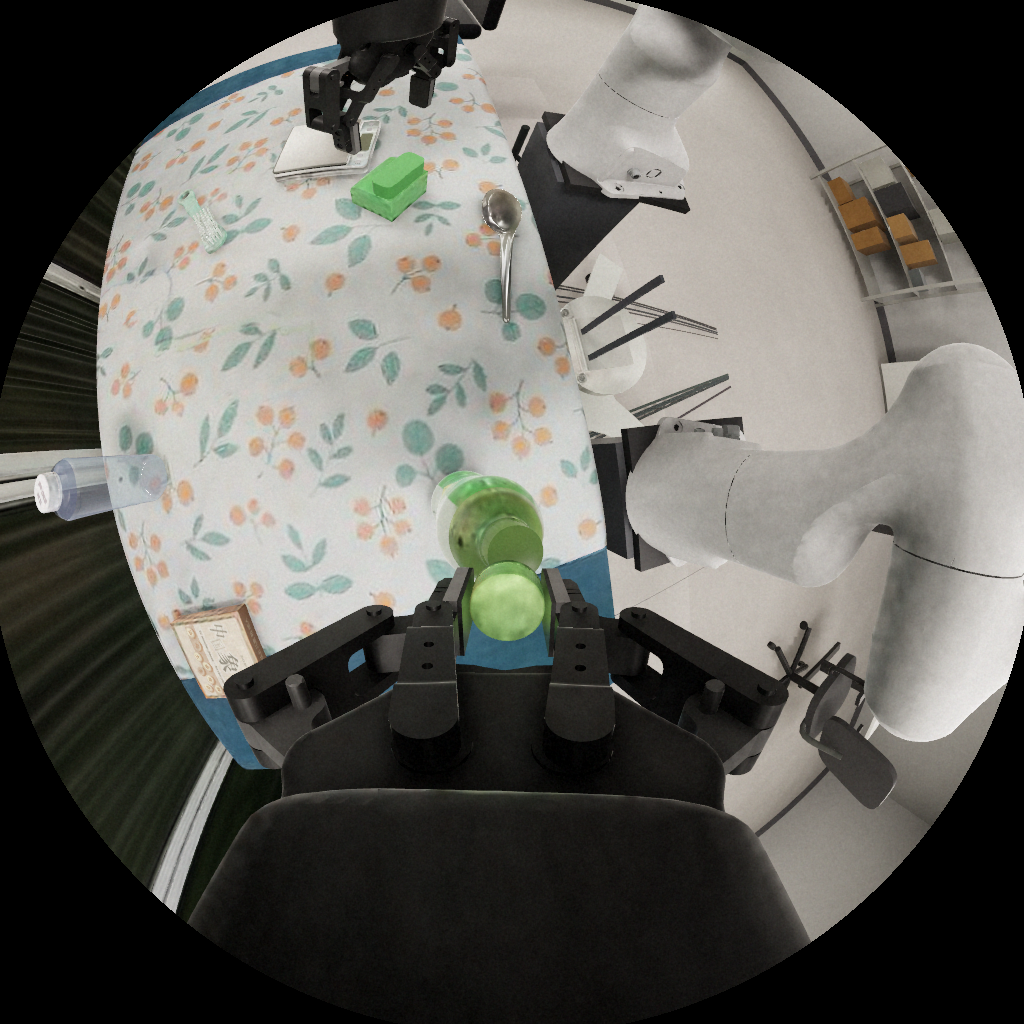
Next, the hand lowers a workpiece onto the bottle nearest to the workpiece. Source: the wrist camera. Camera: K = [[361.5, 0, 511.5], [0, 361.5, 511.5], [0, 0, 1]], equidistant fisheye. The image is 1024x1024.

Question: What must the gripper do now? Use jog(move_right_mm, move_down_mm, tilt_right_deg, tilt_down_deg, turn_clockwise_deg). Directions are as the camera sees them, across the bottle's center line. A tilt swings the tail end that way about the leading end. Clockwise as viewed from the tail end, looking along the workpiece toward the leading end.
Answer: jog(4.7, -16.3, 14, 0, 0)
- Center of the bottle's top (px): (516, 553)
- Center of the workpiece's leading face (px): (507, 593)
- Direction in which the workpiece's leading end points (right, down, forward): [0.01, -0.15, 0.99]
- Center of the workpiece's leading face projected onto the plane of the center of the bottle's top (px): (505, 589)
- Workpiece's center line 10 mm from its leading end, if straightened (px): (513, 602)
